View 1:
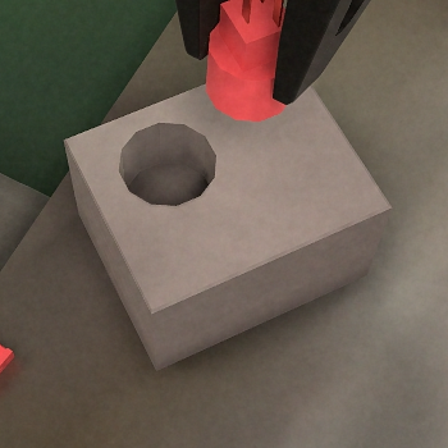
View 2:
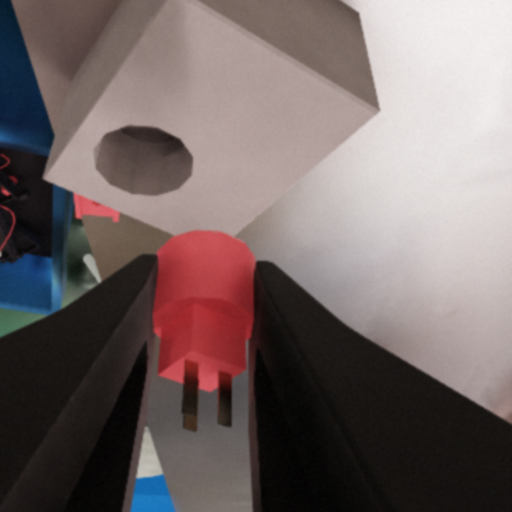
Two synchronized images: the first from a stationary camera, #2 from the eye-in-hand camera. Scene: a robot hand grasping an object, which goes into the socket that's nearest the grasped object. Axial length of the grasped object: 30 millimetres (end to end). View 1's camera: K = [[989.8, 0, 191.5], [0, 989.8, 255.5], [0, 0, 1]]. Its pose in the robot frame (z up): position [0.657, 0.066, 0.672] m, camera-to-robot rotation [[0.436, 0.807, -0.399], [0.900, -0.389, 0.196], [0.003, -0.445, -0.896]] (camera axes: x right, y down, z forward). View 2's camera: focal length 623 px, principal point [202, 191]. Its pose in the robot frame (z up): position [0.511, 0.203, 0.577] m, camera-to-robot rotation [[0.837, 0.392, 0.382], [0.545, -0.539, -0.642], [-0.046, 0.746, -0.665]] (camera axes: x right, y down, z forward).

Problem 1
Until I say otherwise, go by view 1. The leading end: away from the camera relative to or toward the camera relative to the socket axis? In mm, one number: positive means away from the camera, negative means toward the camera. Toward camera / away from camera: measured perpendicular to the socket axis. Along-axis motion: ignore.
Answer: -0.7
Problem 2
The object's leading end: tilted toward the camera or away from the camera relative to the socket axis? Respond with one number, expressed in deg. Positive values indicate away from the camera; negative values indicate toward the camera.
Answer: 0
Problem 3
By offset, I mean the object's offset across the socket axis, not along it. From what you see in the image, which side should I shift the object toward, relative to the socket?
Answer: The left
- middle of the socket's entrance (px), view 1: [167, 163]
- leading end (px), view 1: [249, 87]
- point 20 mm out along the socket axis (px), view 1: [165, 111]
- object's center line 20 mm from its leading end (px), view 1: [257, 19]
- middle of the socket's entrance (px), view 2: [143, 162]
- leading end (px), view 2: [205, 257]
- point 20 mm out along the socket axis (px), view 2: [132, 235]
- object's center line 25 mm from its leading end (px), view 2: [200, 394]
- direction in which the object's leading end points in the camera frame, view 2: [0.03, -0.74, 0.67]
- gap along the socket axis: 30.0 mm
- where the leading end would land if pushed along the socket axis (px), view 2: [211, 139]
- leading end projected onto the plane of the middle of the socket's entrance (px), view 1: [242, 168]
